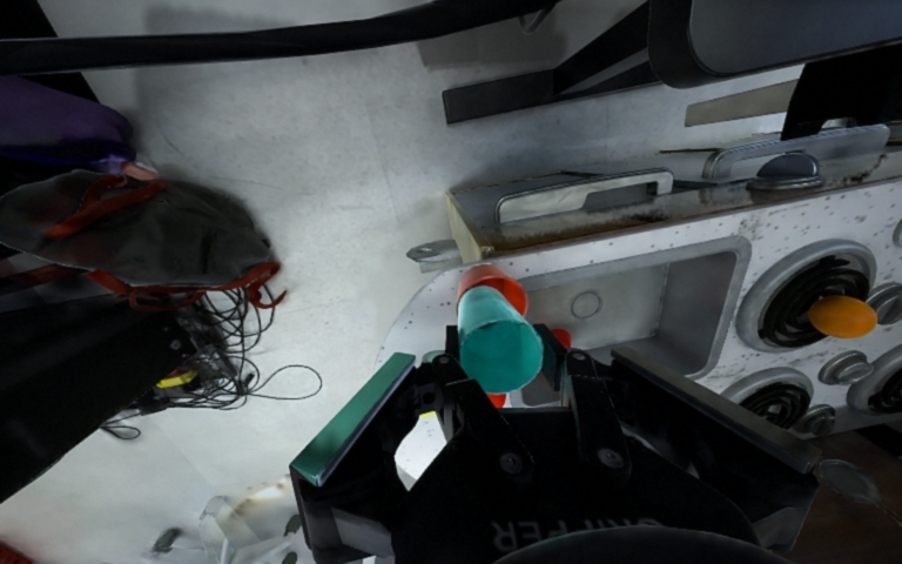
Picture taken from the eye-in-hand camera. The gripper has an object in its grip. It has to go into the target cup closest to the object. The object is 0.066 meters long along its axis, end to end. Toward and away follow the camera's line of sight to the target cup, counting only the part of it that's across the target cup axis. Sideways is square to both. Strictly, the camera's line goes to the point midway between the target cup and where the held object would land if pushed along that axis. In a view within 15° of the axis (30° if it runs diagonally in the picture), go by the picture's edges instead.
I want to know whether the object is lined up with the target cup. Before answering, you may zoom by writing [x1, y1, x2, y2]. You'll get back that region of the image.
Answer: [380, 200, 570, 390]
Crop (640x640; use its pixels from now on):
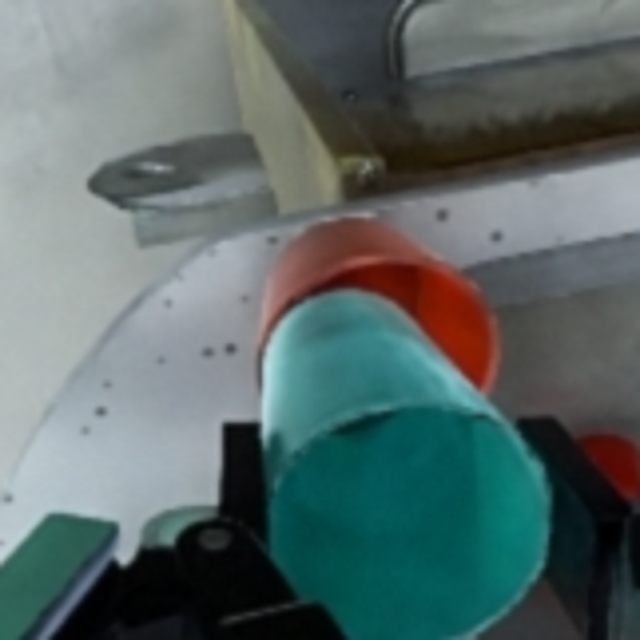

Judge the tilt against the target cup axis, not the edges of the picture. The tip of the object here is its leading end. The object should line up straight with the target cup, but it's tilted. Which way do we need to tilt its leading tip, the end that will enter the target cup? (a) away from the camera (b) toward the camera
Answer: b

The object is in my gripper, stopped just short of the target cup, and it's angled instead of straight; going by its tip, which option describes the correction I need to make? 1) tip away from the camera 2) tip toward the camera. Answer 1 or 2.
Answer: 2

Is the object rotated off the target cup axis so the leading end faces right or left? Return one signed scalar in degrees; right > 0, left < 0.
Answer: 0

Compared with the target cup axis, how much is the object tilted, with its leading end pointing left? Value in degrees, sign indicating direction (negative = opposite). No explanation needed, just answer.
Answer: 0

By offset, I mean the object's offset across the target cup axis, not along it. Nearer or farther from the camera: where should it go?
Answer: farther

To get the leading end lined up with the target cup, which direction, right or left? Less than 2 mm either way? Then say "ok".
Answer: Right

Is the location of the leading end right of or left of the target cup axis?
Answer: Left

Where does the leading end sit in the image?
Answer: (343, 362)

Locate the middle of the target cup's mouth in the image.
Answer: (380, 366)

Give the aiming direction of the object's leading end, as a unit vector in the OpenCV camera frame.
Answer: [-0.05, -0.33, 0.94]

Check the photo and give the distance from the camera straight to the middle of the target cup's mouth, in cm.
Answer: 22.1 cm

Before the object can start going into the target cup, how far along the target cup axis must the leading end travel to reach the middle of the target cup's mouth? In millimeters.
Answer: 5.1 mm

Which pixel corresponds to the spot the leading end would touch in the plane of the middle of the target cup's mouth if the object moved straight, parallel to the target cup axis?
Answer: (339, 352)

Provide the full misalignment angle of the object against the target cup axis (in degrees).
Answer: 5°
